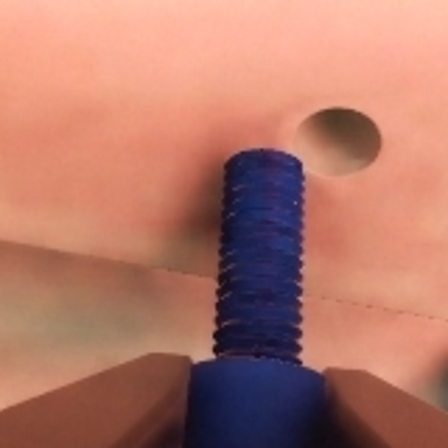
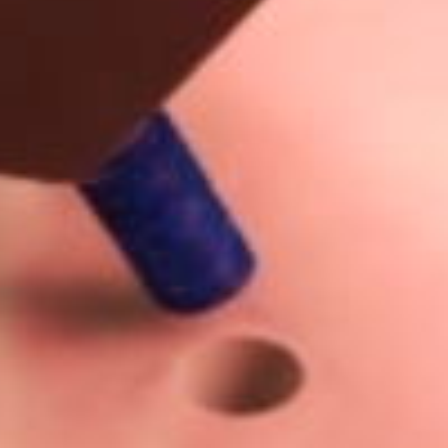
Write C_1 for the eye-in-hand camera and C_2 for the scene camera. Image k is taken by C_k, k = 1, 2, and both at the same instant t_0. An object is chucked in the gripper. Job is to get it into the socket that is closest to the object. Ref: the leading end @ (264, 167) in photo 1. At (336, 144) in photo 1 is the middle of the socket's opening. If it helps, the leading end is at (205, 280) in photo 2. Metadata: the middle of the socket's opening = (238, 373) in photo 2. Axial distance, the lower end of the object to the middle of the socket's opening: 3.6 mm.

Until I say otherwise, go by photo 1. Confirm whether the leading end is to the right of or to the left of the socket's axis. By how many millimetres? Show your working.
Leading end at (264, 167), socket at (336, 144)
Gap along the axis ≈ 3.6 mm
Pushed straight in, it lands at (264, 145)
Its miss has a component of 71.8 px to the left
Scale that way ≈ 9.74 px/mm
Offset = 71.8 / 9.74 = 7.4 mm
Answer: Left, 7.4 mm
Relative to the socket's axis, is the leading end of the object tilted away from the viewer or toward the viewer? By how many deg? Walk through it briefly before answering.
If it were straight, the object would be seen about 39° from end-on
It's seen about 64° from end-on
Its tail end leans 64 - 39 = 25° away from the viewer, so its leading end points toward the viewer
Answer: Toward, 25°
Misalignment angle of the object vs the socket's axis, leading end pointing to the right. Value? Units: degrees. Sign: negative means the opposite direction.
4
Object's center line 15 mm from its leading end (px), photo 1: (258, 317)
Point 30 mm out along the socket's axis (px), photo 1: (367, 399)
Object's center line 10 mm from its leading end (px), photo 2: (145, 188)
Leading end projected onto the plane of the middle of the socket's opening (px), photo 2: (205, 317)
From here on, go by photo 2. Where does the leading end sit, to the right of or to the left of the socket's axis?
Left
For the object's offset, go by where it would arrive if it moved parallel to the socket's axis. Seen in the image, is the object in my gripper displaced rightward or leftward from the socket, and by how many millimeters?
Leftward, 2.4 mm
